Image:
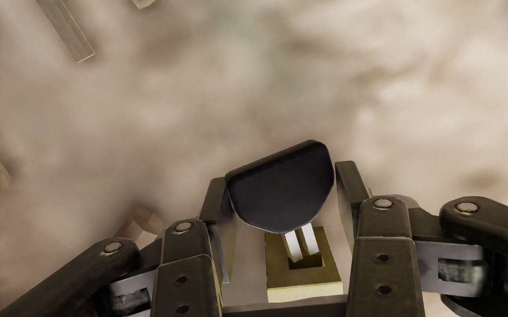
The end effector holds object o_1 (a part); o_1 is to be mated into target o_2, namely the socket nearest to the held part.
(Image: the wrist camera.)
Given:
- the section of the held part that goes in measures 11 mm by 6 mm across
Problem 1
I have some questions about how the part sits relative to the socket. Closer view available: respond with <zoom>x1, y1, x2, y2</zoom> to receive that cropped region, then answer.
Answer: <zoom>230, 167, 380, 317</zoom>
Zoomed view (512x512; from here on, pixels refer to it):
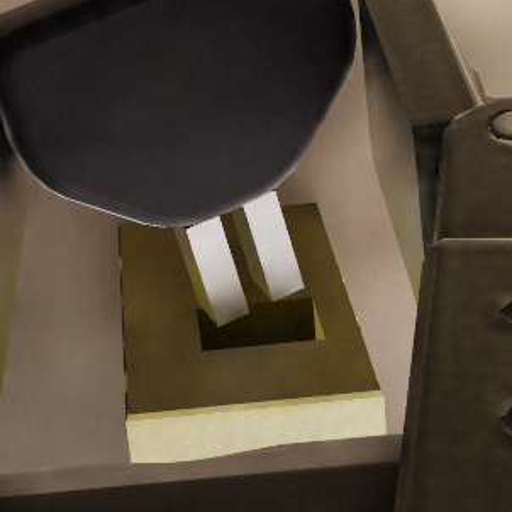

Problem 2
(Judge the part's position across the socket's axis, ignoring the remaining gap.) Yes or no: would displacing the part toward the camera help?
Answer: Yes

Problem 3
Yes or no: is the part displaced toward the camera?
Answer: No

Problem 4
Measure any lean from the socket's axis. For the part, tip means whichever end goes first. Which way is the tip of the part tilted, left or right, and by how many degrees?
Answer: Right, 11 degrees

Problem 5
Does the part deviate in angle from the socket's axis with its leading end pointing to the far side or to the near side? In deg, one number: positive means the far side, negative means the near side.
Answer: 1

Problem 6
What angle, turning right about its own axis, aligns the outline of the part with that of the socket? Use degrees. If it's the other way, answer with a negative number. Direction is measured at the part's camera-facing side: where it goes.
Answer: -17

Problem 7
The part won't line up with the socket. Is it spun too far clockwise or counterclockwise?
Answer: It's spun 17° too far counterclockwise.

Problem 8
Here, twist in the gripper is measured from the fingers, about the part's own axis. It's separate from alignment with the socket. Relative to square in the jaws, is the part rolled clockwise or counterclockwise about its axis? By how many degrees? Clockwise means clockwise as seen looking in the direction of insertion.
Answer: counterclockwise, 20°
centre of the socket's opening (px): (258, 323)
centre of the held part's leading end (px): (251, 295)
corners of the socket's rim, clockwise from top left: (196, 309), (312, 297), (325, 339), (202, 351)
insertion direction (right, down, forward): [0.12, 0.95, 0.30]
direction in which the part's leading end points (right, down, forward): [0.30, 0.91, 0.29]
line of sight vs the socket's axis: 57°
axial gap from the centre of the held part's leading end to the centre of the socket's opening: 3 mm
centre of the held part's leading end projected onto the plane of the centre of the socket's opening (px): (252, 315)
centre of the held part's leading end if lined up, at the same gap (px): (256, 303)
